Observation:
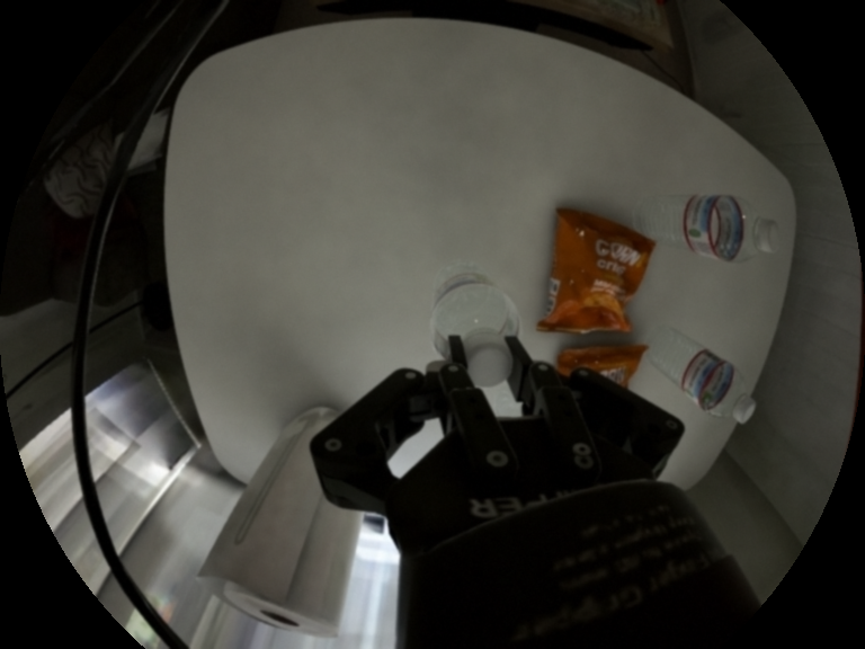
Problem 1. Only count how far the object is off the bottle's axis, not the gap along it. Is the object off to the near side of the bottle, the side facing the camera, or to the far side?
near

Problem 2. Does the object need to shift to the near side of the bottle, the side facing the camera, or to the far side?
far

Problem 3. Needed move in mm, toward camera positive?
-2.0 mm
